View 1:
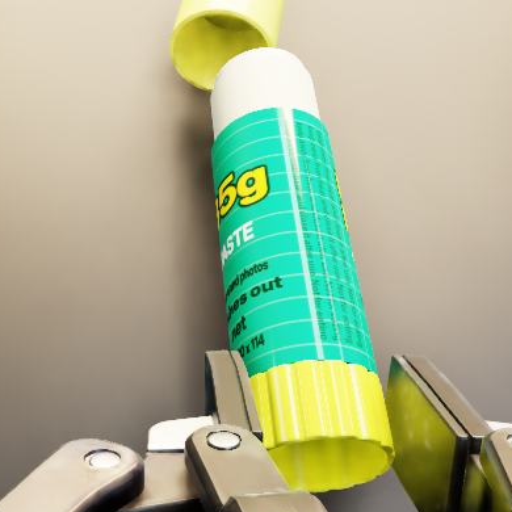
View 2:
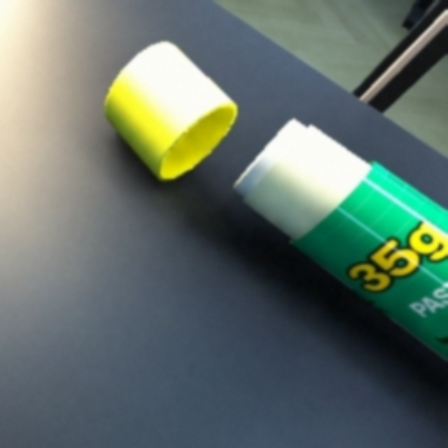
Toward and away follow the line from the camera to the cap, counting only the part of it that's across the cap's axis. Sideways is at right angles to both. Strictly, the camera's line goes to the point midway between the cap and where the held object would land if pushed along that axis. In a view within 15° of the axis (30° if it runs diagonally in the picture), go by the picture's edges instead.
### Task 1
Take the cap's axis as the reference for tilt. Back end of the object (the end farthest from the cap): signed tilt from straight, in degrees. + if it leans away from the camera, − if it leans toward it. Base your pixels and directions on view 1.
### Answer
-2°

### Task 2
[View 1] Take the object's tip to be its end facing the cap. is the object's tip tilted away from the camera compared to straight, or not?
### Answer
yes

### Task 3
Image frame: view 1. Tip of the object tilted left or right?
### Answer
Left

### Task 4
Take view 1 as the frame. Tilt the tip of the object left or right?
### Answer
Right

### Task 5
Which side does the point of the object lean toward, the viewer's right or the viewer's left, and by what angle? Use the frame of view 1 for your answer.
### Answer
The viewer's left, 14°

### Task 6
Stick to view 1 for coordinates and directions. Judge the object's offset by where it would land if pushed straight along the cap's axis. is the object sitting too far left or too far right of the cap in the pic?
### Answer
too far right

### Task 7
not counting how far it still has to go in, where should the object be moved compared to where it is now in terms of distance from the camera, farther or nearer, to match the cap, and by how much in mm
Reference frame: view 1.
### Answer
farther, 5.5 mm

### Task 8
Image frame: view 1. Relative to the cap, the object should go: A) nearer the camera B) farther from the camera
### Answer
B

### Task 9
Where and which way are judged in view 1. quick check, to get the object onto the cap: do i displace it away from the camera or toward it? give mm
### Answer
away from the camera, 5.5 mm
